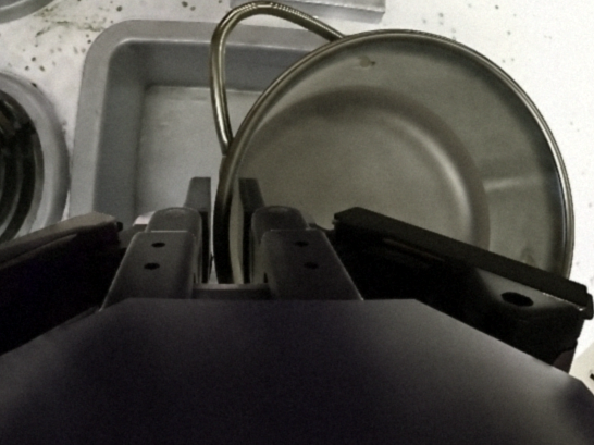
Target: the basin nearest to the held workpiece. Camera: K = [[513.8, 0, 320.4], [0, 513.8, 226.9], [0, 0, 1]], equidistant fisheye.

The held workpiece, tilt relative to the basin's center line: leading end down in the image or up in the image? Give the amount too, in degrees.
0.7 degrees down

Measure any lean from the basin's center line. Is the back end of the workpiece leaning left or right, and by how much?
Right, 10.2°

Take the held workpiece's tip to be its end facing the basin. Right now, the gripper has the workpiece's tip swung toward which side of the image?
Left

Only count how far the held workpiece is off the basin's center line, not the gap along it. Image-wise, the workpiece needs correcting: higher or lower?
Higher

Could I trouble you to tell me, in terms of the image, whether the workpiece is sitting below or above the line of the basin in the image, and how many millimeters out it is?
Below, 26 mm
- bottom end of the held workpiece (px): (354, 232)
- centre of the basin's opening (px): (292, 184)
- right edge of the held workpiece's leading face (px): (458, 231)
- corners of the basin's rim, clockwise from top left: (110, 39), (479, 72), (468, 329), (88, 314)
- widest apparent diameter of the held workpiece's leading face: 244 px
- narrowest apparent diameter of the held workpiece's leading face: 227 px
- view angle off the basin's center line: 6.9 degrees
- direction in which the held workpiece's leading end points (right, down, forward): [-0.32, 0.01, 0.95]
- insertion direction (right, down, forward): [-0.15, 0.00, 0.99]

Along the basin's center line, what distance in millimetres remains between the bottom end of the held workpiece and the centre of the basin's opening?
Hard to tell from nearly end-on: about 70 to 100 mm. A side view would help.
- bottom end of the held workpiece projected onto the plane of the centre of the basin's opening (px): (325, 230)
